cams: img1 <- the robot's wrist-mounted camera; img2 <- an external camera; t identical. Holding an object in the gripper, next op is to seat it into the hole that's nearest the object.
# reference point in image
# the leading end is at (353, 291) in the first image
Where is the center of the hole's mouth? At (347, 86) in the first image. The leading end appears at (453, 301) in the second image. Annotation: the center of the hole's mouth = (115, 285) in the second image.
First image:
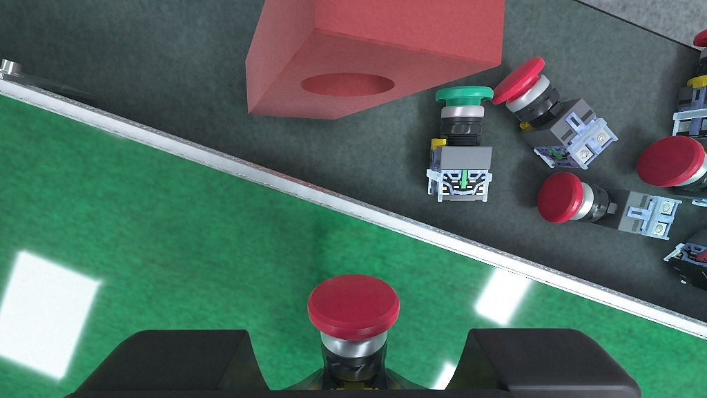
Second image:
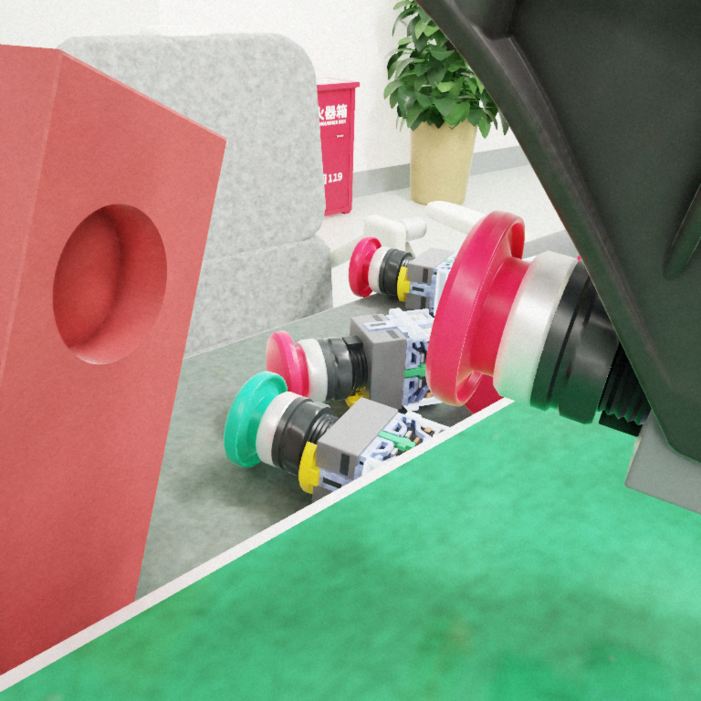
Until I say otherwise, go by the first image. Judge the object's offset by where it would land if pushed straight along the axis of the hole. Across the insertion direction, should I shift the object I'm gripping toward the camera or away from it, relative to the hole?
I should shift it away from the camera.
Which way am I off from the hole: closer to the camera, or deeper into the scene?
Closer to the camera.
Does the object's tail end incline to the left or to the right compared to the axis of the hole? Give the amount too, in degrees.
0 degrees
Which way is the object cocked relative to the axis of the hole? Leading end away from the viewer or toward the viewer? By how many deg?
7 degrees toward
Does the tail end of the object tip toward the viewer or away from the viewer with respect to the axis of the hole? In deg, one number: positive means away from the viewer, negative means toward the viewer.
7
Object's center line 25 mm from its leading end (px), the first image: (353, 341)
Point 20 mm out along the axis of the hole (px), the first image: (347, 134)
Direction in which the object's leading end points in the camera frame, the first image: [-0.01, -0.97, -0.25]
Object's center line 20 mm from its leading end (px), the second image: (552, 332)
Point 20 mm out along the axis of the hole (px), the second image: (180, 300)
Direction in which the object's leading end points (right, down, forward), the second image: [-0.89, -0.31, 0.33]
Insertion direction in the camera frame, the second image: [-0.90, -0.22, 0.38]
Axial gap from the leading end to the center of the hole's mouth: 86.6 mm
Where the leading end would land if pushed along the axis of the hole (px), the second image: (114, 234)
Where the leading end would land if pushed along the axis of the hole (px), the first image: (352, 78)
